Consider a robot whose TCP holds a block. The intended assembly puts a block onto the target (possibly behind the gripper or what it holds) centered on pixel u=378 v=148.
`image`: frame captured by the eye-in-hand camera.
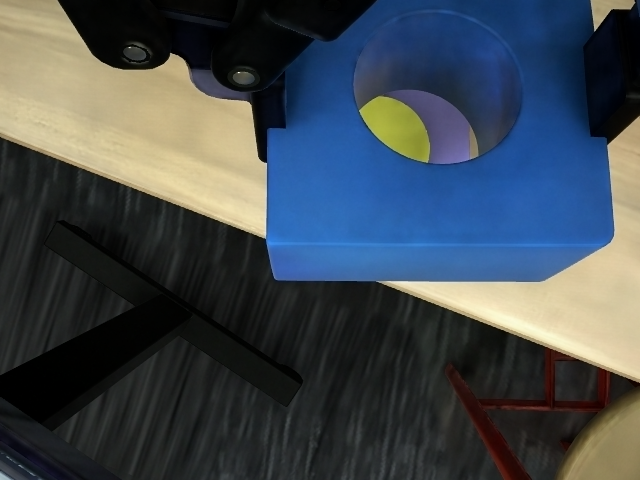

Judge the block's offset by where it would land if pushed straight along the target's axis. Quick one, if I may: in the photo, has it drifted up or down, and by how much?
Down, 3.4 mm

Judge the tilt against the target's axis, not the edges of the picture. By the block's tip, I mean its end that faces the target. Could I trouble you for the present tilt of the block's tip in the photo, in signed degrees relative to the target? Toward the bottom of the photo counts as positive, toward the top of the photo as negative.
+20°

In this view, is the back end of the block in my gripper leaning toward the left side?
No

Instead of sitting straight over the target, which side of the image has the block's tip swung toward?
Left

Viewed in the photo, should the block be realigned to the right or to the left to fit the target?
Left

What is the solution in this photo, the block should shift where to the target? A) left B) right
A
